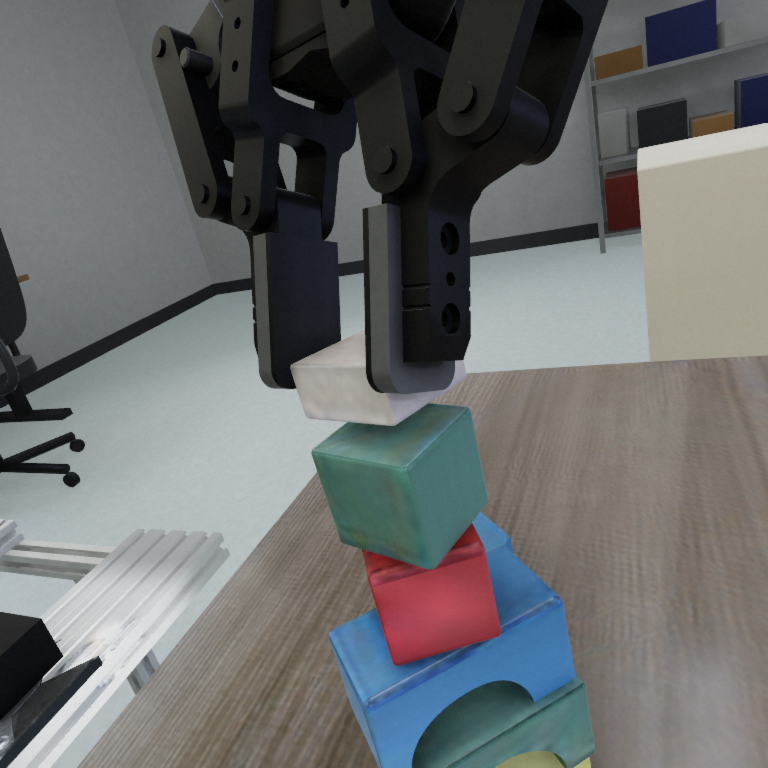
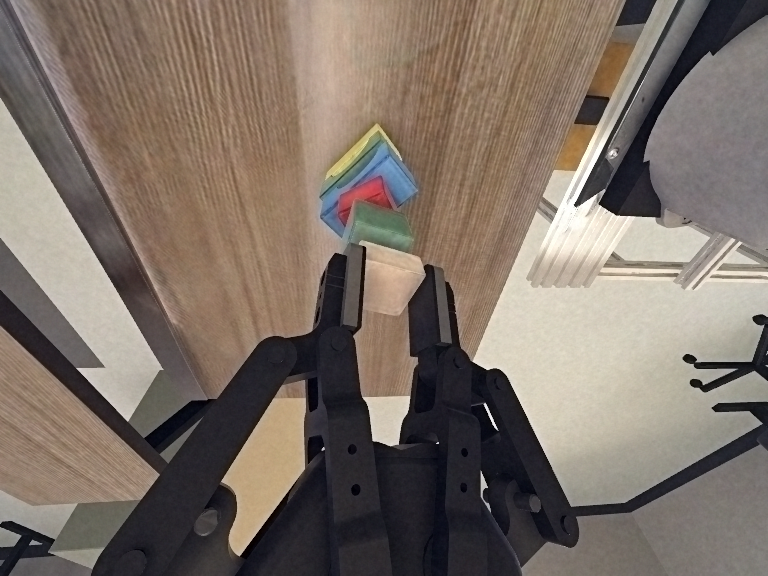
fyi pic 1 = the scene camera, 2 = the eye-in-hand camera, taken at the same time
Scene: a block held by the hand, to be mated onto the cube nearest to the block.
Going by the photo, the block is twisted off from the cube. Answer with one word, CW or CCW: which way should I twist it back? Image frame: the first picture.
CCW
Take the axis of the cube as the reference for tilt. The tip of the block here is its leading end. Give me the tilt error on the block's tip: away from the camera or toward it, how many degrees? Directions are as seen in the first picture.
Toward the camera, 5°
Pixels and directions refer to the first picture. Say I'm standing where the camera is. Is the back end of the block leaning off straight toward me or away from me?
Away
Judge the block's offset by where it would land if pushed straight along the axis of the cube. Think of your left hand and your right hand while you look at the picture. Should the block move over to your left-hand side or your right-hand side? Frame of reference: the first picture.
It should move over to the left-hand side.
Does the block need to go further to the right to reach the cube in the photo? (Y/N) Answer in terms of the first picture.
N
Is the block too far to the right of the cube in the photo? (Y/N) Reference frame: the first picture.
Y
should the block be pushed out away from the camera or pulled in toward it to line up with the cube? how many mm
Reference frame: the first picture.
pulled in toward the camera, 6 mm
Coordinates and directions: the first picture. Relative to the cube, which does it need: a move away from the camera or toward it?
toward
